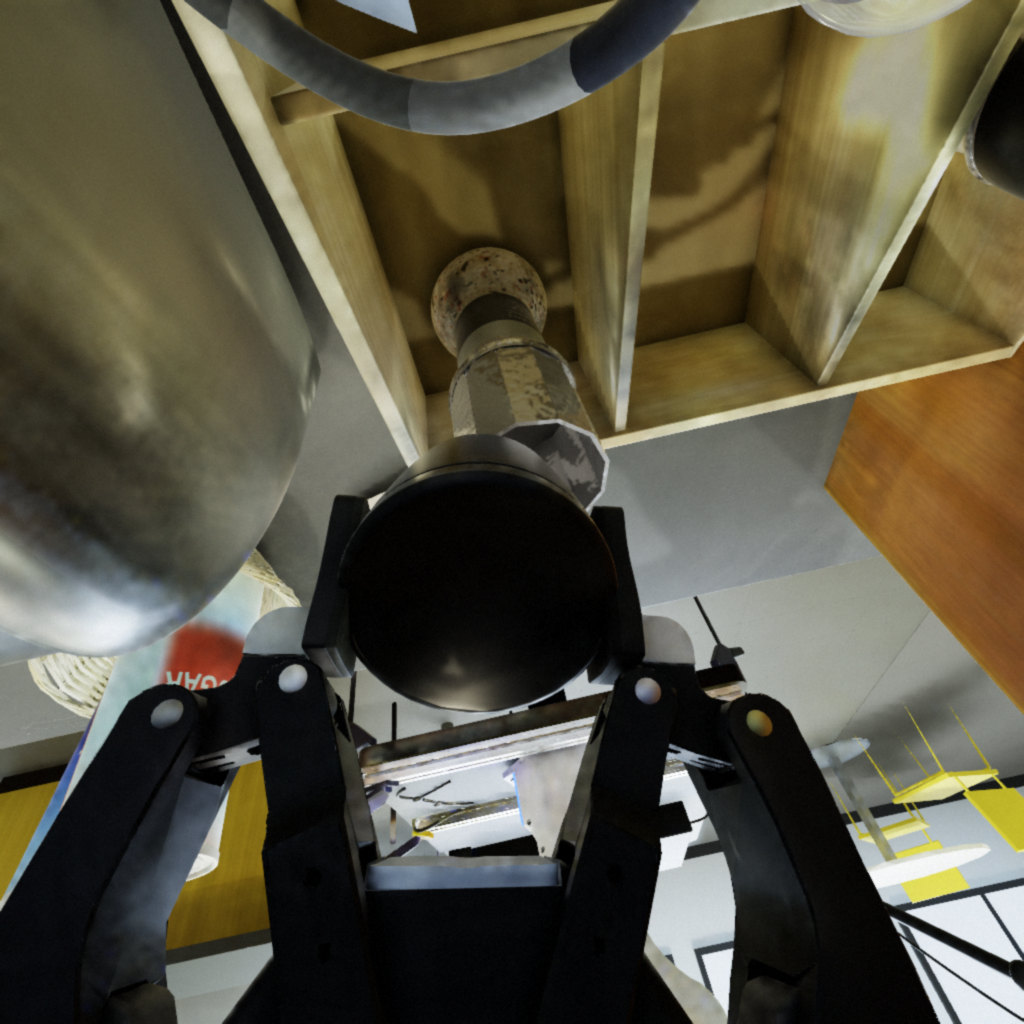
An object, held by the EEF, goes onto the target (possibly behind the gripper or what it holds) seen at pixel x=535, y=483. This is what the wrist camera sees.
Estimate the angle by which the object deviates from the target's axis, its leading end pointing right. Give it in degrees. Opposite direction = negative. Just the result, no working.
1
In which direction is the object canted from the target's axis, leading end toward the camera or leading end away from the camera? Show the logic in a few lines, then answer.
If it were straight, the object would be seen about 44° from end-on
It's seen about 22° from end-on
Its rear end leans 44 - 22 = 22° toward the camera, so its leading end points away from the camera
So: Away
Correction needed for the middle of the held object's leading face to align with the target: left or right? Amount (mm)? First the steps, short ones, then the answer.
Leading end at [481, 514], target at [535, 483]
Gap along the axis ≈ 12.5 mm
Pushed straight on, it lands at [477, 487]
Its miss has a component of 57.7 px left
Scale that way ≈ 3.11 px/mm
Offset = 57.7 / 3.11 = 18.6 mm
So: 18.6 mm right
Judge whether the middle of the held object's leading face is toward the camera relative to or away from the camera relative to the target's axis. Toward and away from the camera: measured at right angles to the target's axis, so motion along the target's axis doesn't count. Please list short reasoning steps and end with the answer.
Leading end at [481, 514], target at [535, 483]
Gap along the axis ≈ 12.5 mm
Pushed straight on, it lands at [477, 487]
Its miss has a component of 8.4 px toward the camera
Scale that way ≈ 2.34 px/mm
Offset = 8.4 / 2.34 = 3.6 mm
So: Toward
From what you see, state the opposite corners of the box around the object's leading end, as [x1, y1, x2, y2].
[396, 433, 563, 587]
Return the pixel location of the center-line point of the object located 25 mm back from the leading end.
[481, 551]
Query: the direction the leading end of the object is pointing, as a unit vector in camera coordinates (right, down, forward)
[-0.06, -0.37, 0.93]
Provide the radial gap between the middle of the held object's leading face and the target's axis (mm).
18.9
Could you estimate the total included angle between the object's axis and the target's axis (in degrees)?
23
